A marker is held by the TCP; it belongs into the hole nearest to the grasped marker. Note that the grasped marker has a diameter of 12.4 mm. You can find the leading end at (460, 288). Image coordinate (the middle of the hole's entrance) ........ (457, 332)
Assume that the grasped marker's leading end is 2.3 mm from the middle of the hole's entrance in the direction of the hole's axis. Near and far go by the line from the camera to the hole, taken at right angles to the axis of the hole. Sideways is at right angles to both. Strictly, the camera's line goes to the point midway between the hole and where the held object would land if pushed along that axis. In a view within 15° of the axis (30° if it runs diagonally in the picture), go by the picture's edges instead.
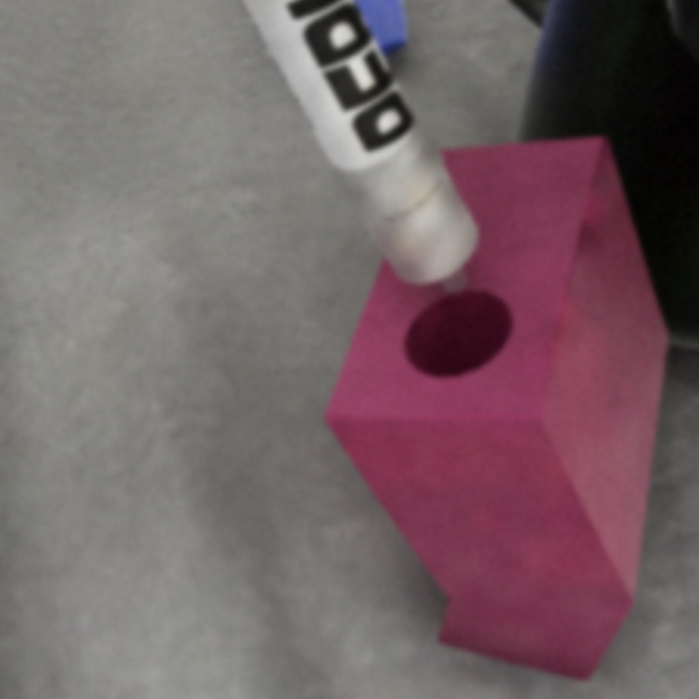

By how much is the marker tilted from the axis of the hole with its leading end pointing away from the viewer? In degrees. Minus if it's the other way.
0
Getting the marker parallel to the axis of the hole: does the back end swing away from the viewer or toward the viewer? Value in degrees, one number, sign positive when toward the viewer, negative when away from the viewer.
0
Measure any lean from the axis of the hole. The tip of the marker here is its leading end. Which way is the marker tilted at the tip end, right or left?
Right
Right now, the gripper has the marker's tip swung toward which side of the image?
Right
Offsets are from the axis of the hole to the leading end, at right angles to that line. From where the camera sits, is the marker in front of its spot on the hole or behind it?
behind
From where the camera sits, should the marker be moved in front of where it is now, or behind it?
in front
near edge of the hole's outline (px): (475, 370)
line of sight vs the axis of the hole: 47 deg
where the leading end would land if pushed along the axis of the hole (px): (465, 301)
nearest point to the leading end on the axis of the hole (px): (451, 320)
